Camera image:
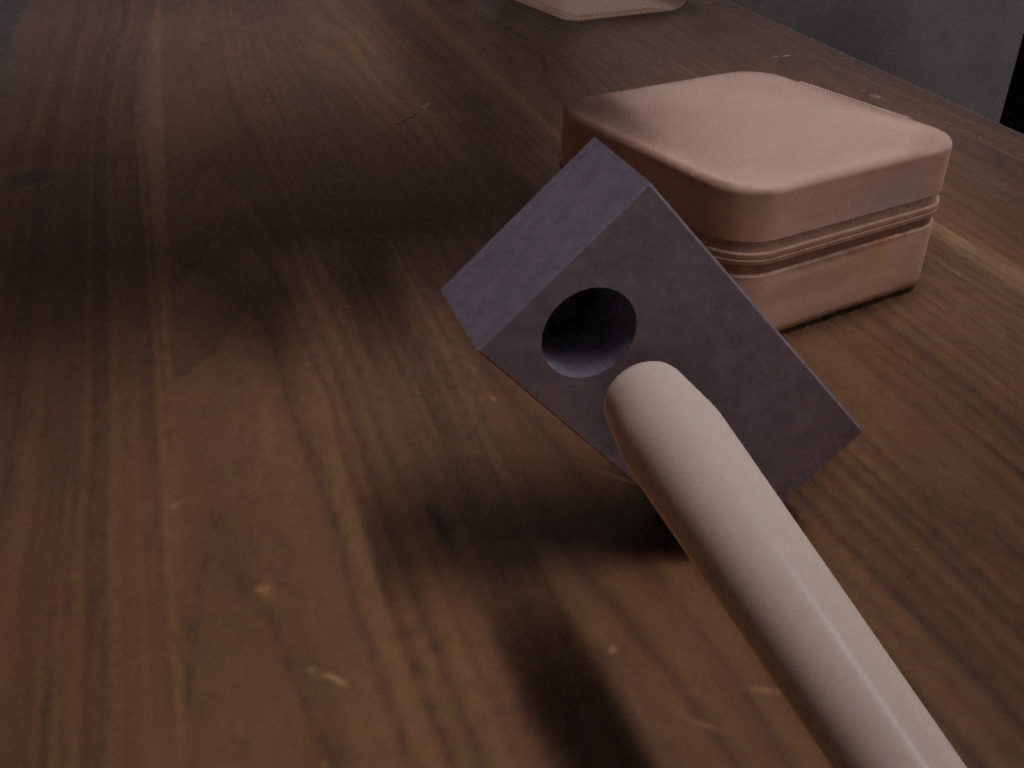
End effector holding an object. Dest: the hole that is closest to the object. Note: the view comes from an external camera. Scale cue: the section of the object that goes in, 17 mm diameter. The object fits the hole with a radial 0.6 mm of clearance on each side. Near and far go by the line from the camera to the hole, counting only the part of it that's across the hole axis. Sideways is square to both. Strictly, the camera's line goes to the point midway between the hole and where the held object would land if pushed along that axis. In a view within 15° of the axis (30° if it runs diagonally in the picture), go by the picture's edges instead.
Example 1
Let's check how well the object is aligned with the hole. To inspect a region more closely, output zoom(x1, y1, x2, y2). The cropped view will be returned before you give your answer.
zoom(320, 208, 880, 768)
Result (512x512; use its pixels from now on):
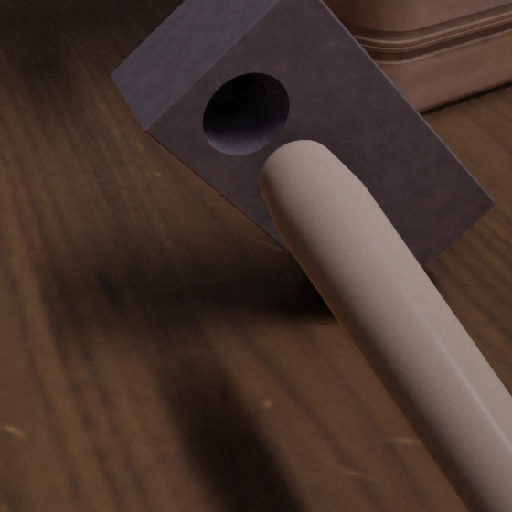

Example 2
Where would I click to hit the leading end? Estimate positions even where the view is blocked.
[289, 164]

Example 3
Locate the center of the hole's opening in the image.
[246, 114]

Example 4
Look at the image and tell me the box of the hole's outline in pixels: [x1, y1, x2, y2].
[202, 72, 289, 155]

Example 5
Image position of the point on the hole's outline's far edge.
[269, 143]

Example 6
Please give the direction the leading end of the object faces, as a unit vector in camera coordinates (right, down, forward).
[-0.33, -0.60, 0.73]

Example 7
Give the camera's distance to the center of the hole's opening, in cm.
18.4 cm

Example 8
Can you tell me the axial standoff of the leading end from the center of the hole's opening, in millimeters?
14.4

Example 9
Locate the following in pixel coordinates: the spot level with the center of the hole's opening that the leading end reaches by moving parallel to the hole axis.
[259, 127]

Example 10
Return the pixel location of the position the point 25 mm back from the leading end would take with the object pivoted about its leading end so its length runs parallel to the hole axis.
[352, 241]

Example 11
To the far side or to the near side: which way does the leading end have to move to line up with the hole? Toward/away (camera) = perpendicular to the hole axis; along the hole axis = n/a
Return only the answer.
Near side

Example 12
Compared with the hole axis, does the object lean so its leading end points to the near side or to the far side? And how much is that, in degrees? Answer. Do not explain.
6.0 deg to the near side
